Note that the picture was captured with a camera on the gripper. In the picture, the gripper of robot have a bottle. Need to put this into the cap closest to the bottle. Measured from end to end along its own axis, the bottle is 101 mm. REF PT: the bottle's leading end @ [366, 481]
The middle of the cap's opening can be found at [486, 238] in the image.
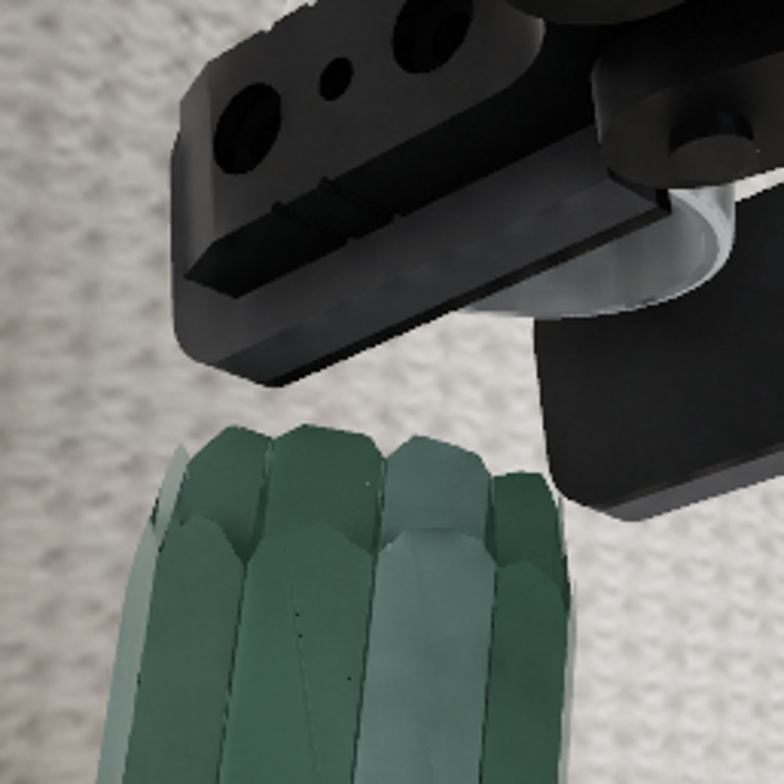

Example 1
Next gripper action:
Shift the bottle 7.5 mm right and 2.2 mm away from the camera. Then guide it straight in.
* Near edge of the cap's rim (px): [500, 152]
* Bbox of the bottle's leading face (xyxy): [168, 418, 564, 534]
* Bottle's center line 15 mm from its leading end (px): [344, 682]
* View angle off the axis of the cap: 69°
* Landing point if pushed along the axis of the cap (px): [394, 219]
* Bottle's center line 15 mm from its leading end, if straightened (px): [345, 683]
